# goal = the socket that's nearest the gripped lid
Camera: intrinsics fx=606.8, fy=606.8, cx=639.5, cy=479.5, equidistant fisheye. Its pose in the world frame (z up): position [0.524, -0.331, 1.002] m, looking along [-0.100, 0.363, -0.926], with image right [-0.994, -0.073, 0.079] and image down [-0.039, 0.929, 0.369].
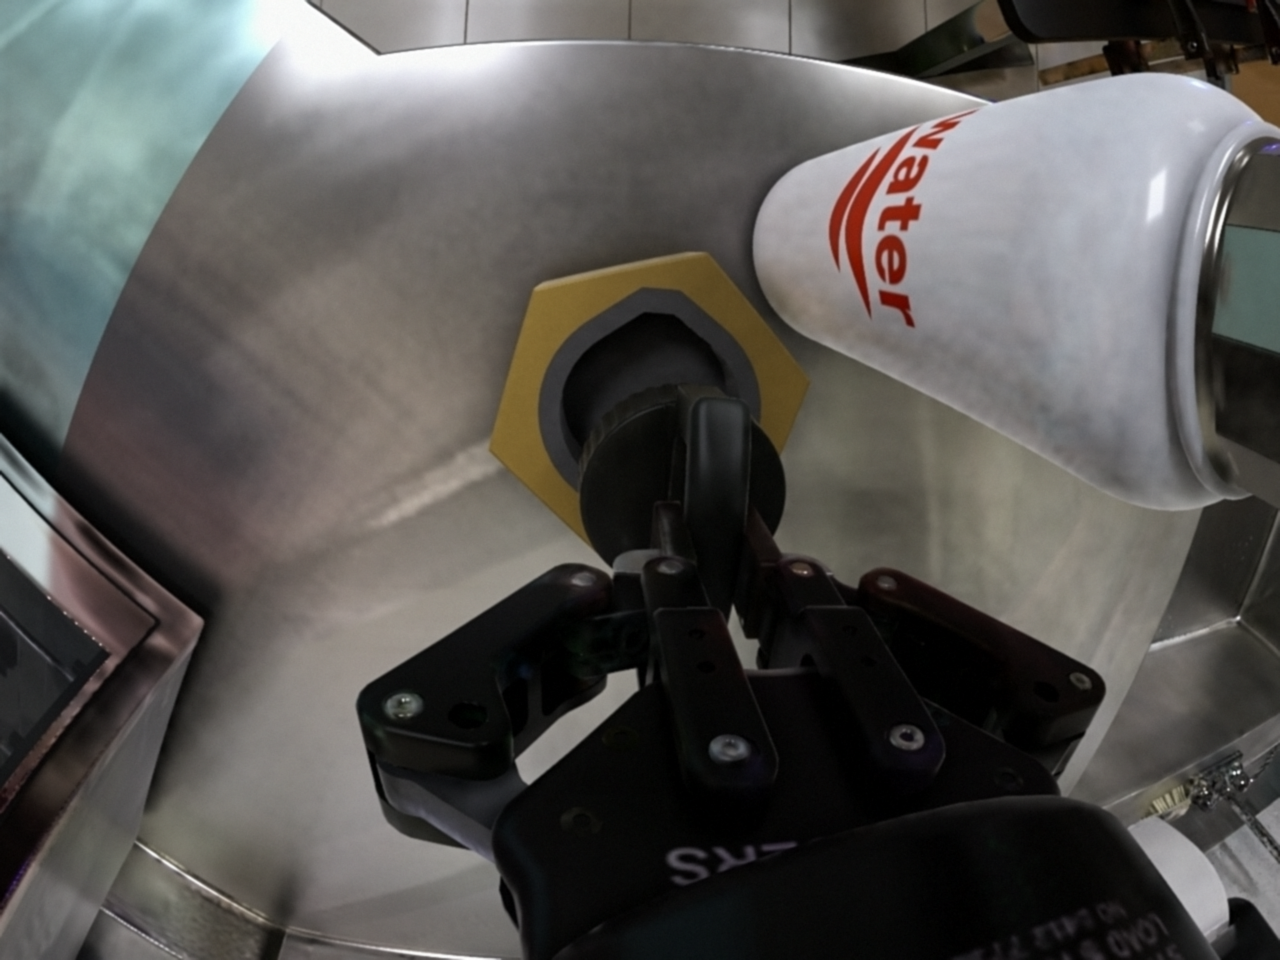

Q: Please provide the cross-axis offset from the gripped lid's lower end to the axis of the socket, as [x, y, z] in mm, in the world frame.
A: [7.5, -15.5, 0.0]
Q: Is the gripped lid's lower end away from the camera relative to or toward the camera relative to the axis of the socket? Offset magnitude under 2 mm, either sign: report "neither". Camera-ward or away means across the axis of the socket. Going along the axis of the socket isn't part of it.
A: away
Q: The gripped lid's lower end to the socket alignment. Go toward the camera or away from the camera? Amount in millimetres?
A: toward, 17.2 mm
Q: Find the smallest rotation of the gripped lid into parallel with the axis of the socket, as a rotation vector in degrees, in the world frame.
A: [0, 0, 0]
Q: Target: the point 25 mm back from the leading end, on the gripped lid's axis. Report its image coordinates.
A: x=687, y=507
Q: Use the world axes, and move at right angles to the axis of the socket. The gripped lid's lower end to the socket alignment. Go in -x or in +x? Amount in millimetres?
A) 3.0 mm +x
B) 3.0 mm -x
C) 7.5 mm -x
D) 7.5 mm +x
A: D
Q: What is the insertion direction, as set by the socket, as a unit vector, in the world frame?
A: [0.00, 0.00, -1.00]
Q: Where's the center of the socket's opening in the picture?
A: x=651, y=414
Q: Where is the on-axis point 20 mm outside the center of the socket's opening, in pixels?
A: x=656, y=429
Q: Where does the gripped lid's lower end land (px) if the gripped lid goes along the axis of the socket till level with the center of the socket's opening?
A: x=666, y=453
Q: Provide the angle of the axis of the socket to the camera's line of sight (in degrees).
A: 16°
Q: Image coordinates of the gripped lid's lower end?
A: x=676, y=478
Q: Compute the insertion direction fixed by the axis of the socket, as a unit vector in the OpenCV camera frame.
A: [-0.08, -0.37, 0.93]
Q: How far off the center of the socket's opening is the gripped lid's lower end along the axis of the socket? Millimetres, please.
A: 27.2 mm
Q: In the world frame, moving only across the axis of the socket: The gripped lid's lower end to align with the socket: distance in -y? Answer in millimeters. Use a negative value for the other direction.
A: +15.5
